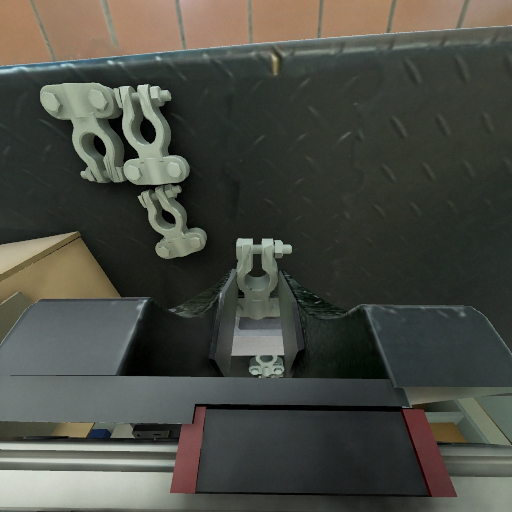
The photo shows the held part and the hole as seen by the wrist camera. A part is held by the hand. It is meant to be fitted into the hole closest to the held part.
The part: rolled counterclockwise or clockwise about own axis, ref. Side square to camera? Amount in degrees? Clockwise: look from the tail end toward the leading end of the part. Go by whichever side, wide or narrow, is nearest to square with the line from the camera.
counterclockwise, 1 degree
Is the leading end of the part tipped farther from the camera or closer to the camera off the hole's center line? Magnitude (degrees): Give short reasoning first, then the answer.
Leading end at (256, 311)
50 mm back along its center line: (257, 256)
If it were straight, that would be at (256, 268)
The difference has a component of 13.2 px farther from the camera
At about 1.17 px/mm, that's 13.2 / 1.17 = 11.3 mm
Its tail end leans asin(11.3 / 50) = 13° that way, so its leading end points closer to the camera
Final answer: closer, 13 degrees
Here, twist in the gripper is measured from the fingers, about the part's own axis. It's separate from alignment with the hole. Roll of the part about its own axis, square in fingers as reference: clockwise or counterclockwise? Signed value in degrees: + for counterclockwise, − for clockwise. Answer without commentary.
1
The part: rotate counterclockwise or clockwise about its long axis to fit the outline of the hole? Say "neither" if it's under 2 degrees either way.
neither
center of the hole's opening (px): (266, 318)
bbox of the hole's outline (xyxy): [235, 308, 297, 329]
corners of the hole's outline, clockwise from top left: (237, 309), (294, 308), (297, 329), (235, 329)
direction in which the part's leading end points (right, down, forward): [0.00, 0.85, 0.53]
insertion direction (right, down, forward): [0.01, 0.70, 0.71]
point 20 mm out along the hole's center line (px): (266, 305)
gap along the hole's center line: 12.8 mm
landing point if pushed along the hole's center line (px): (256, 319)
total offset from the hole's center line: 7.6 mm
